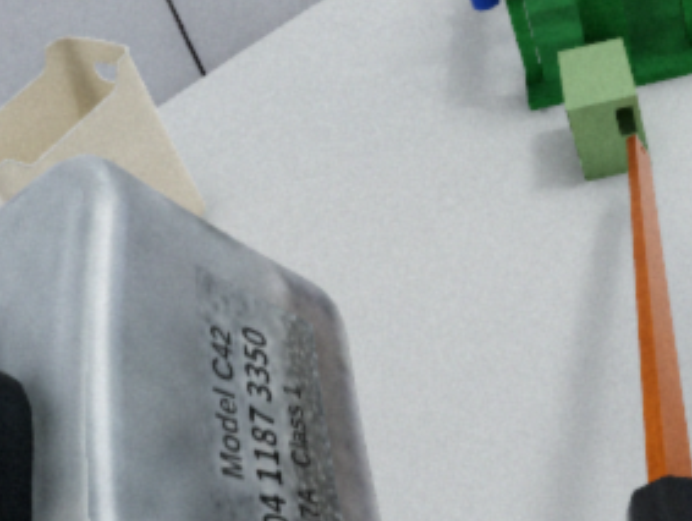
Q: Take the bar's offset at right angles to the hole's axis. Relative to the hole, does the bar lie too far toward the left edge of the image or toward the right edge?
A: It lies too far toward the right edge.
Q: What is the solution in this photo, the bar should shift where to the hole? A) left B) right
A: A
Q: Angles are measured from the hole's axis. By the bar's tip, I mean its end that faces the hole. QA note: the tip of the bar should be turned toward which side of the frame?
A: Left
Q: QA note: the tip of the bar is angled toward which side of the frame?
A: Right
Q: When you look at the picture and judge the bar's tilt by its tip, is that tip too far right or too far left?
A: The tip is too far right.
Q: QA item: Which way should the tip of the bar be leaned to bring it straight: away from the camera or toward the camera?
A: The tip should be leaned 21° toward the camera.
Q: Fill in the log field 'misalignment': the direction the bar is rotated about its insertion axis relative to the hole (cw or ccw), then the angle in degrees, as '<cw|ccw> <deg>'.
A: ccw 21
